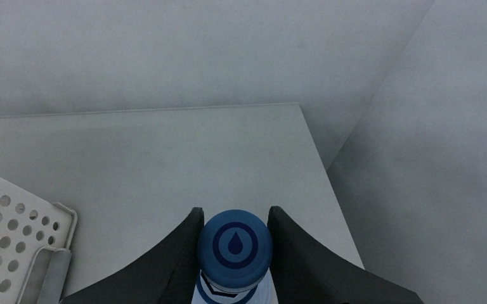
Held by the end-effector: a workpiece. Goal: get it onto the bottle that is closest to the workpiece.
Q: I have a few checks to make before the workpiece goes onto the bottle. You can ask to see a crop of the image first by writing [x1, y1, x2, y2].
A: [170, 184, 290, 304]
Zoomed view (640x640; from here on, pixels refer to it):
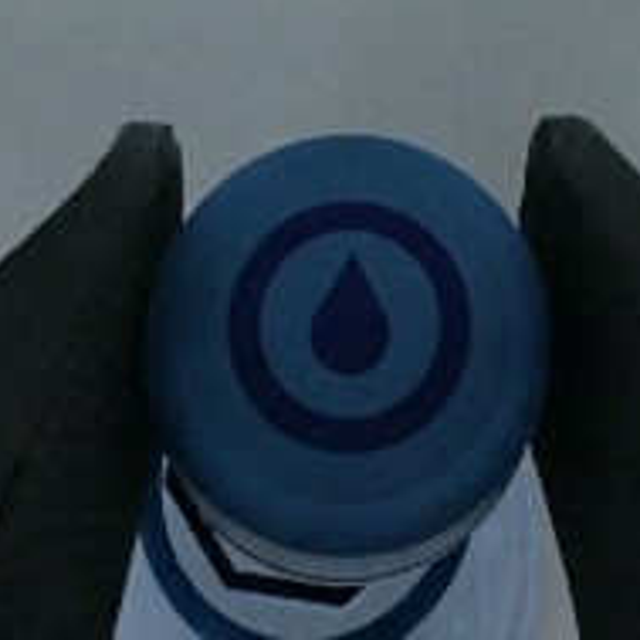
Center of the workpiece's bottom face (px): [346, 366]
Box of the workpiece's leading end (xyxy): [156, 183, 532, 586]
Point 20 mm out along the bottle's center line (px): [307, 386]
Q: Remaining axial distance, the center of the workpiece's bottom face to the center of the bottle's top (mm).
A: Unclear when looking along the axis: probably 7 to 20 mm. A side view would settle it.
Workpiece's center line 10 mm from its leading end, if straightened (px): [349, 334]
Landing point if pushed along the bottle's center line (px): [343, 396]
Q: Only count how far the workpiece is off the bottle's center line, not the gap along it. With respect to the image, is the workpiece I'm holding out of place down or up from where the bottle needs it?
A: up
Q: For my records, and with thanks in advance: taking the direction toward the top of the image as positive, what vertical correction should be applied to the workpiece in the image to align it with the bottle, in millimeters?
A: -4 mm
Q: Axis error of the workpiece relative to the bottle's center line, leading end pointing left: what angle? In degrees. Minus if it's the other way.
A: 0
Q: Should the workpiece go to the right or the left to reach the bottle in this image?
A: The left
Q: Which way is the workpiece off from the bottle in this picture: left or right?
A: right
